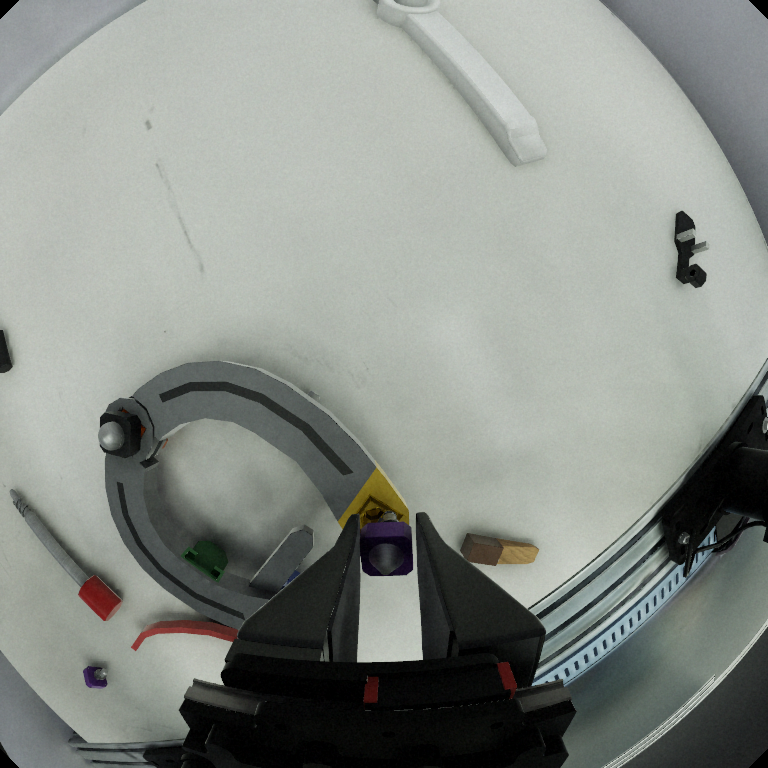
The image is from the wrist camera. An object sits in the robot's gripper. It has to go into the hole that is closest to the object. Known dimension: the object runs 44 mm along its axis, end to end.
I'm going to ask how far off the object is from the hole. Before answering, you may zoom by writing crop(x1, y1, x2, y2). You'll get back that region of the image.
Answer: crop(350, 470, 450, 570)
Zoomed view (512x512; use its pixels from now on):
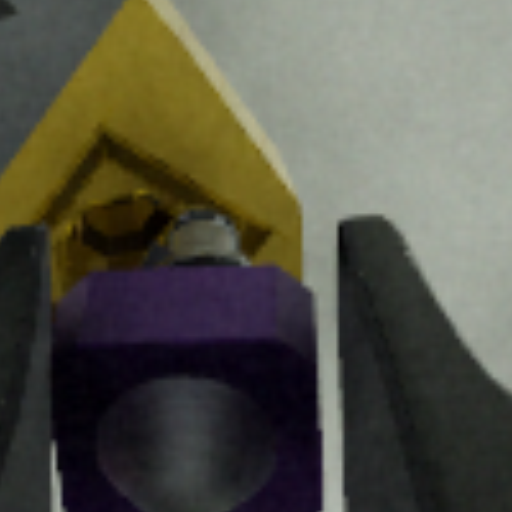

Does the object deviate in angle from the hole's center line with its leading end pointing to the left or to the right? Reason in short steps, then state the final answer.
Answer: Leading end at [202, 226]
30 mm back along its center line: [188, 416]
If it were straight, that would be at [242, 366]
The difference has a component of 63.0 px to the left
At about 12.54 px/mm, that's 63.0 / 12.54 = 5.0 mm
Its tail end leans asin(5.0 / 30) = 10° that way, so its leading end points to the right
Answer: right

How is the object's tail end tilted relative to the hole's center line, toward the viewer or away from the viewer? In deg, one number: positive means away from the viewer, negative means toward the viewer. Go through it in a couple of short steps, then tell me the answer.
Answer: Leading end at [202, 226]
30 mm back along its center line: [188, 416]
If it were straight, that would be at [242, 366]
The difference has a component of 41.0 px away from the viewer
At about 10.7 px/mm, that's 41.0 / 10.7 = 3.8 mm
Its tail end leans asin(3.8 / 30) = 7° that way, so its leading end points toward the viewer
Answer: 7

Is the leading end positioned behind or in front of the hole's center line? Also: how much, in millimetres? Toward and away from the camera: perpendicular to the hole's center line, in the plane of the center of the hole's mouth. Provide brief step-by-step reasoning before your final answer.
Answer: Leading end at [202, 226], hole at [126, 259]
Gap along the axis ≈ 3.2 mm
Pushed straight in, it lands at [199, 214]
Its miss has a component of 28.5 px toward the viewer
Scale that way ≈ 9.37 px/mm
Offset = 28.5 / 9.37 = 3.0 mm
Answer: 3.0 mm in front

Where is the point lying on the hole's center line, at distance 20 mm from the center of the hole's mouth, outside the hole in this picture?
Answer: [142, 348]

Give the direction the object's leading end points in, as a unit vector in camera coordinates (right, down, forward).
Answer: [0.05, -0.19, 0.98]

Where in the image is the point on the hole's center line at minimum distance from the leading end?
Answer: [129, 272]

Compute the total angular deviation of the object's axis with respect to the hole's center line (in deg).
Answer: 12
